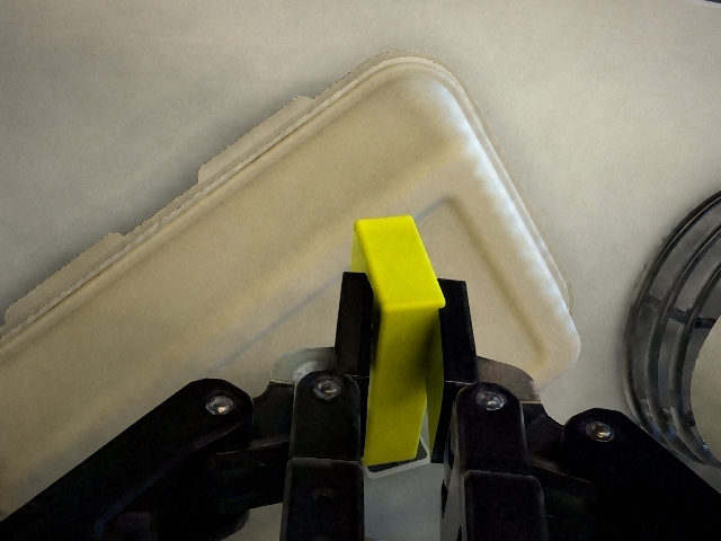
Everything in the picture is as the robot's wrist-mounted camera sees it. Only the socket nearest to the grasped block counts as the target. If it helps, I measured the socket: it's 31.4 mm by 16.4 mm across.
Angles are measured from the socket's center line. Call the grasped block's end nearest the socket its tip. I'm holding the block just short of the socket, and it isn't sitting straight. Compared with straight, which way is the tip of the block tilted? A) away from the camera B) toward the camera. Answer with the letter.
A

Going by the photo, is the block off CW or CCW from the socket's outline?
It's off 9° CW.

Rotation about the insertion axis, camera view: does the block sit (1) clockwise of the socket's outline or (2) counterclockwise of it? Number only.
1

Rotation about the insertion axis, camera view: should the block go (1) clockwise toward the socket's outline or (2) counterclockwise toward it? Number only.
2

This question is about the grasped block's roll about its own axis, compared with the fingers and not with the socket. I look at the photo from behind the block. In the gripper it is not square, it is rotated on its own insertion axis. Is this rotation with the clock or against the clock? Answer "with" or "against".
against

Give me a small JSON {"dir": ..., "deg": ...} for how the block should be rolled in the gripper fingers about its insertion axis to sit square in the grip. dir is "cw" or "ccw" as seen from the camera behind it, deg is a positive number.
{"dir": "cw", "deg": 15}

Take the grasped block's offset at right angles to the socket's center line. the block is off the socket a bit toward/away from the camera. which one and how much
toward, 1.5 mm

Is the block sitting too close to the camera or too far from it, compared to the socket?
Too close
